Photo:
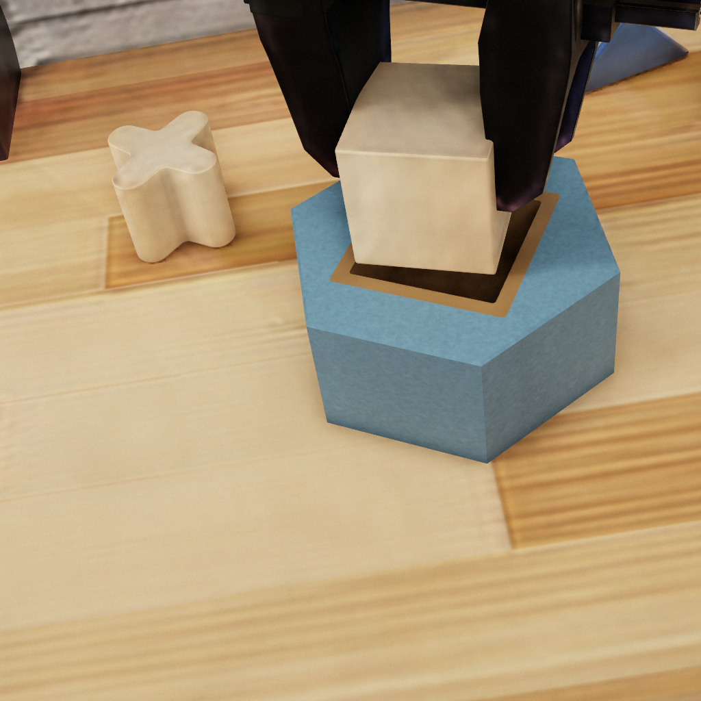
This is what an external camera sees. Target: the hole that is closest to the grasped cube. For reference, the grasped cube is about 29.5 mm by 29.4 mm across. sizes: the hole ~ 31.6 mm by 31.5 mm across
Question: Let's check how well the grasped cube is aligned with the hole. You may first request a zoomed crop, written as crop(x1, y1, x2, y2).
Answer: crop(250, 0, 620, 370)
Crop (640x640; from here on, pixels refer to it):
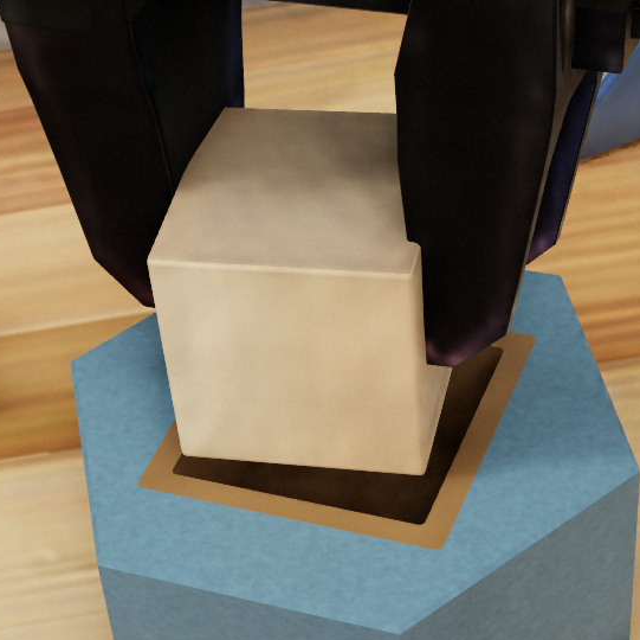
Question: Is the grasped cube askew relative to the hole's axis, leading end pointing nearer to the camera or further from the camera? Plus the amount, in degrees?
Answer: 0°
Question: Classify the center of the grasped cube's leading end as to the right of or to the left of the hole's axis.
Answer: Left
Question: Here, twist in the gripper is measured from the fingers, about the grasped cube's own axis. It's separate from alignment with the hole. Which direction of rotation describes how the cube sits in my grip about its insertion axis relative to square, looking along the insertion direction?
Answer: Counterclockwise
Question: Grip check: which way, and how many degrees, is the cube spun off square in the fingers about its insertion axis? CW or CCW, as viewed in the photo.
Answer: CCW 8°
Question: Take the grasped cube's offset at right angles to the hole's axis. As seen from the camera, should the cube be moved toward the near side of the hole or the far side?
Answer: near
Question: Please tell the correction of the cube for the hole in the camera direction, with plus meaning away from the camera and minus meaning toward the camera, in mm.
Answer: -4.2 mm
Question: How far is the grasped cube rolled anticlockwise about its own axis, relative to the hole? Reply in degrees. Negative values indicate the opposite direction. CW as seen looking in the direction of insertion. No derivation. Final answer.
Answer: 8
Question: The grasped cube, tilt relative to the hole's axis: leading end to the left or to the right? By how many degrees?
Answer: 1° right
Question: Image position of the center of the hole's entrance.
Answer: (340, 409)
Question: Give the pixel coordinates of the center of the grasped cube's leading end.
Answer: (327, 385)
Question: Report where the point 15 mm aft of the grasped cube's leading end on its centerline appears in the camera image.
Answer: (316, 288)
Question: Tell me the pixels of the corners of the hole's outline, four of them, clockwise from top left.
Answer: (266, 307), (505, 348), (423, 525), (170, 473)
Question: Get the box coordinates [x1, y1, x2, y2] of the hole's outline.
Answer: [170, 307, 505, 525]
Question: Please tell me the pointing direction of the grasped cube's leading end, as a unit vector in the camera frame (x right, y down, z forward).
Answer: [0.14, 0.67, 0.73]
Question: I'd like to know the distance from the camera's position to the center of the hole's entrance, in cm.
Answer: 24.9 cm
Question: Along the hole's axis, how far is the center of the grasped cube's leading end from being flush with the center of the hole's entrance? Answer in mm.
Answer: 0.5 mm
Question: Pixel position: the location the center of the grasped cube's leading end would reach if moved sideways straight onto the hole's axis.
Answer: (340, 407)
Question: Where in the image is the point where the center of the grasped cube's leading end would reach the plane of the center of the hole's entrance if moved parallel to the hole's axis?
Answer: (327, 388)
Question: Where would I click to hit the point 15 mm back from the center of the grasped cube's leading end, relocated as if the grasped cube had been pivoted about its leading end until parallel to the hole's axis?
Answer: (318, 288)
